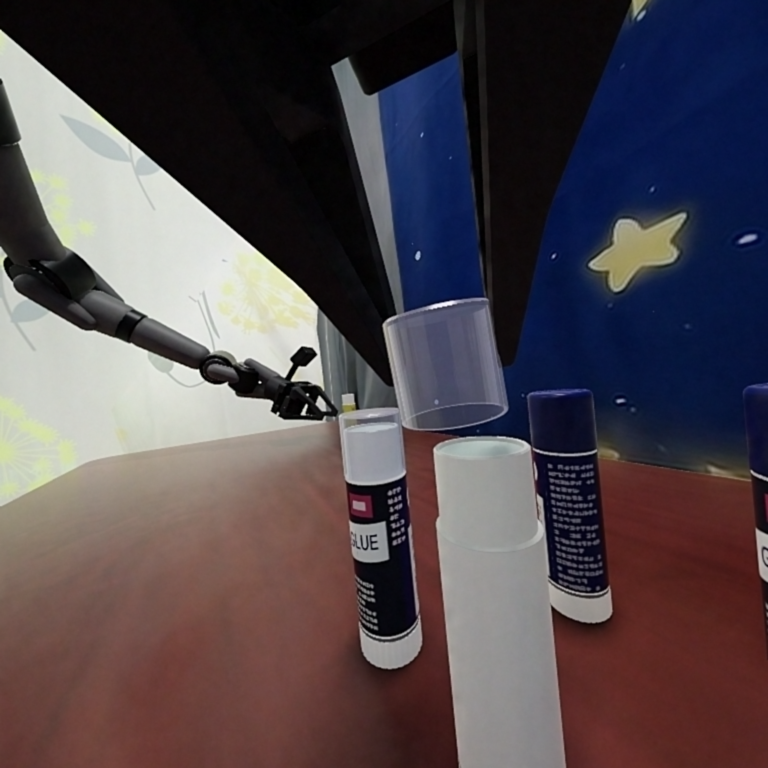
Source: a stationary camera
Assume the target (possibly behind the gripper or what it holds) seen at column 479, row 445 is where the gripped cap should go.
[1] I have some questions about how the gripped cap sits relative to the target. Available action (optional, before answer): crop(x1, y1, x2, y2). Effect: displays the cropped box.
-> crop(350, 260, 580, 490)
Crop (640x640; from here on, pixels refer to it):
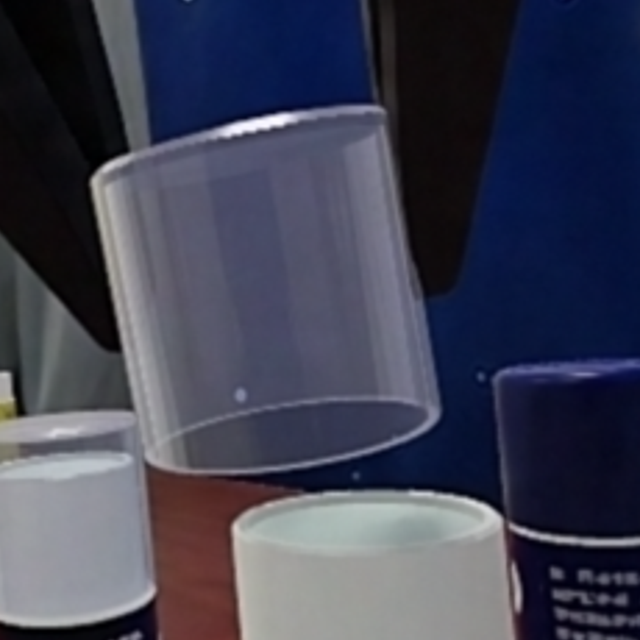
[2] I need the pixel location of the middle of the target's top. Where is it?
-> [361, 516]
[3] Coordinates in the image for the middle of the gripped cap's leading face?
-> [286, 431]
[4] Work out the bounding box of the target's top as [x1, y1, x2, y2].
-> [233, 490, 500, 550]
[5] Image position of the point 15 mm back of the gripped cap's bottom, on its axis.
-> [255, 260]
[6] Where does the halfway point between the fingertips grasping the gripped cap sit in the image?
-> [272, 298]
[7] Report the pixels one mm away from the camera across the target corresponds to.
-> 2.7
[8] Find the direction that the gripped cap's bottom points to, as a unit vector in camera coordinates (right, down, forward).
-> [0.19, 0.98, 0.08]
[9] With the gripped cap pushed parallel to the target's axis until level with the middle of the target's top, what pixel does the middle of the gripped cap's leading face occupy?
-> [295, 525]
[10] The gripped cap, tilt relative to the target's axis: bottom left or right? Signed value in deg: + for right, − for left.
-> 4
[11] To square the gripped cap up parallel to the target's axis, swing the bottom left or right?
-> Left
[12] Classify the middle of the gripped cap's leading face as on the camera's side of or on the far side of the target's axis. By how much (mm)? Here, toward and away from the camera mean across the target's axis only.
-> 2.6 mm to the camera's side
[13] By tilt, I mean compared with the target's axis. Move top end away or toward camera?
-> away
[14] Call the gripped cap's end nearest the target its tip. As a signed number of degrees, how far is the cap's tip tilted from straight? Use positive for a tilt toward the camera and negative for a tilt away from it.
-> -5°
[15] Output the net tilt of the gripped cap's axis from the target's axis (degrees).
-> 7
